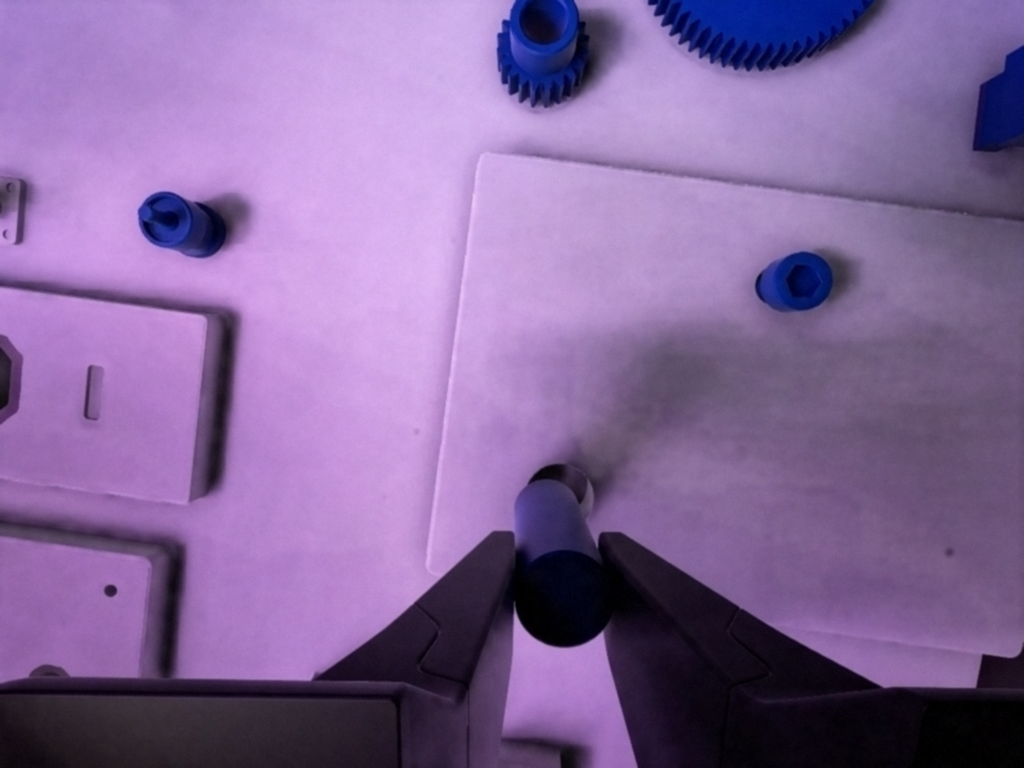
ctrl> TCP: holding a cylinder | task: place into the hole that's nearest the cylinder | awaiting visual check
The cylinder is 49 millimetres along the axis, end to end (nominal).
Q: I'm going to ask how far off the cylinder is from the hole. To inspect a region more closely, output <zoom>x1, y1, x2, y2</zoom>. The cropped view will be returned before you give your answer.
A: <zoom>410, 410, 600, 600</zoom>
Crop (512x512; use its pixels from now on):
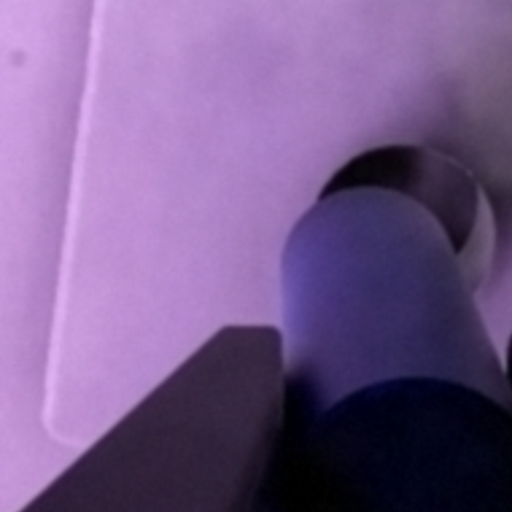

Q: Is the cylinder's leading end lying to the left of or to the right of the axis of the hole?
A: Left

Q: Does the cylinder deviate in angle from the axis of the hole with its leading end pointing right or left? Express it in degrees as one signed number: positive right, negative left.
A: -1

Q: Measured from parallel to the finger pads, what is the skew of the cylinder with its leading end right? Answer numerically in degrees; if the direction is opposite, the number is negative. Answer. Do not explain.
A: 0

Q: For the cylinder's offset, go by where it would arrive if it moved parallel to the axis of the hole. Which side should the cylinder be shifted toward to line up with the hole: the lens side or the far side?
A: the lens side

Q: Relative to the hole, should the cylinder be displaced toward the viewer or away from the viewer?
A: Toward the viewer
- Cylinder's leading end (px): (367, 272)
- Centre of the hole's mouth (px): (402, 236)
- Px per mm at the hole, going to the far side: 10.7
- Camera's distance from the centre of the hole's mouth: 14.6 cm
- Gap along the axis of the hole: 3.7 mm
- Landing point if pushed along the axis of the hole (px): (366, 260)
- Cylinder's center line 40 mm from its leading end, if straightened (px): (389, 449)
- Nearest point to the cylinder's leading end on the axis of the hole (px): (404, 246)
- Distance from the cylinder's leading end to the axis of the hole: 4.1 mm
